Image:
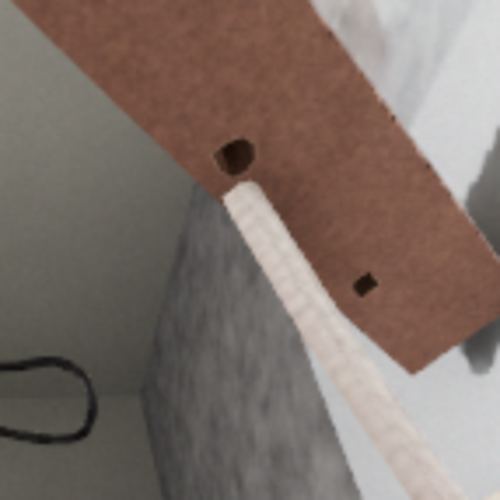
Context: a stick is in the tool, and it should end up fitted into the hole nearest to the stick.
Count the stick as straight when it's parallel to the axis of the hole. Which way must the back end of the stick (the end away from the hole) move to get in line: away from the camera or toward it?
Toward it
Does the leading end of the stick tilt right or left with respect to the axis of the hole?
left
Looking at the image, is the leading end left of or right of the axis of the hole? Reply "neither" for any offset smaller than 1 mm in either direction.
left
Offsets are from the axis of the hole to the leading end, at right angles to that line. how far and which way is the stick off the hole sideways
1.5 mm left
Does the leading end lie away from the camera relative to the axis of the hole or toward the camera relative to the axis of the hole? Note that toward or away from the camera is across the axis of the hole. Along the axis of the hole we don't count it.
away
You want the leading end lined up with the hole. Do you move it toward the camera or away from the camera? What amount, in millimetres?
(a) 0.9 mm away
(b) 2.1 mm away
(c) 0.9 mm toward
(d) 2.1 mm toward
d
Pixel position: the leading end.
(243, 198)
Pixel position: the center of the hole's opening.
(237, 157)
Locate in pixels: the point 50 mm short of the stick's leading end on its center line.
(388, 427)
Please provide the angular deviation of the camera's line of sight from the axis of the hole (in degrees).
37 deg
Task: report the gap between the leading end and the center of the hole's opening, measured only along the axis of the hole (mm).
8.3 mm
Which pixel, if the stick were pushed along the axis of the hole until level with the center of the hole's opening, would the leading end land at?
(232, 169)
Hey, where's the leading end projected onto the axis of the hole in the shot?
(248, 185)
